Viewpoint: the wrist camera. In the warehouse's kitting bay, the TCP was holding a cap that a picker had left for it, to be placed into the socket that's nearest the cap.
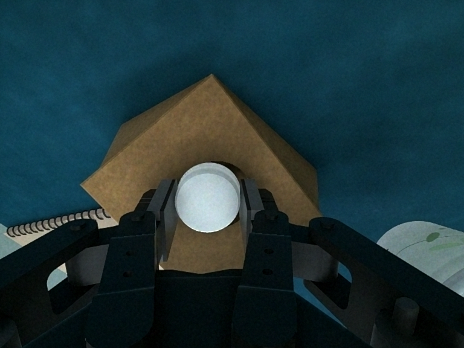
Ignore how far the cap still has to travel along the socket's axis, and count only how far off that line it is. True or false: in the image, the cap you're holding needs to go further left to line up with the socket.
False

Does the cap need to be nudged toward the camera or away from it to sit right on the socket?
Away from it

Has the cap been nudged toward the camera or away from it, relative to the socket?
Toward it

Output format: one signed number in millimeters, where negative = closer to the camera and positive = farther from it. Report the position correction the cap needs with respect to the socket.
2.2
